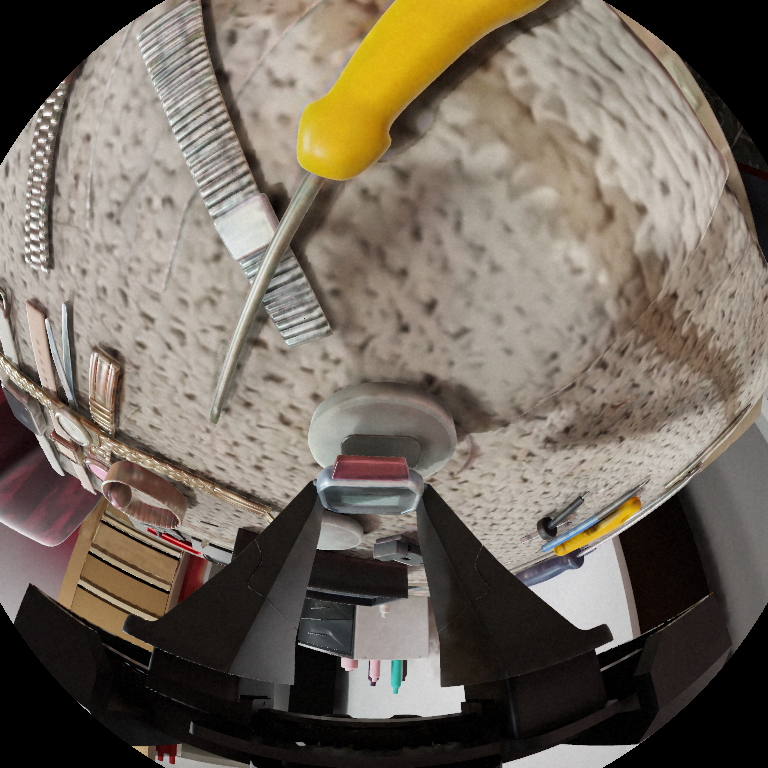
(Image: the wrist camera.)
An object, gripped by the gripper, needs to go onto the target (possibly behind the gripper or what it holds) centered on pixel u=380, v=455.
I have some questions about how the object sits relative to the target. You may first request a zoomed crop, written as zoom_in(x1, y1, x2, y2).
zoom_in(290, 390, 450, 550)
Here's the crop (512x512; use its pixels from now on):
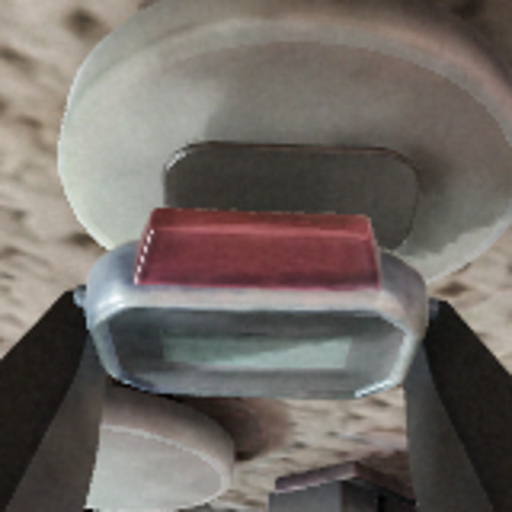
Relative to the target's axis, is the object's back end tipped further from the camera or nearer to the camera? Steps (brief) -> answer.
Leading end at (257, 295)
10 mm back along its center line: (254, 380)
If it were straight, that would be at (254, 377)
The difference has a component of 3.3 px further from the camera
At about 4.01 px/mm, that's 3.3 / 4.01 = 0.8 mm
Its back end leans asin(0.8 / 10) = 5° that way, so its leading end points nearer to the camera
Answer: further
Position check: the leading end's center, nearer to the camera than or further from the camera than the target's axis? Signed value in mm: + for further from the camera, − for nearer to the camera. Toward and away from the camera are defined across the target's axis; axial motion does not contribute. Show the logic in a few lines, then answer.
Leading end at (257, 295), target at (290, 209)
Gap along the axis ≈ 12.3 mm
Pushed straight on, it lands at (260, 205)
Its miss has a component of 3.6 px nearer to the camera
Scale that way ≈ 4.9 px/mm
Offset = 3.6 / 4.9 = 0.7 mm
Answer: -0.7
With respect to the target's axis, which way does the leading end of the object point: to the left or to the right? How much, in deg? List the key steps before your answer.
Leading end at (257, 295)
10 mm back along its center line: (254, 380)
If it were straight, that would be at (254, 377)
The difference has a component of 0.0 px to the right
At about 9.64 px/mm, that's 0.0 / 9.64 = 0.0 mm
Its back end leans asin(0.0 / 10) = 0° that way
Answer: 0 deg
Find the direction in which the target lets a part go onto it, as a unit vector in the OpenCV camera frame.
[0.00, -0.66, 0.75]
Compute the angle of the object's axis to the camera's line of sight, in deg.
65
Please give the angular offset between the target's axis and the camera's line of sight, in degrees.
55
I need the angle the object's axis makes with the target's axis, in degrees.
5
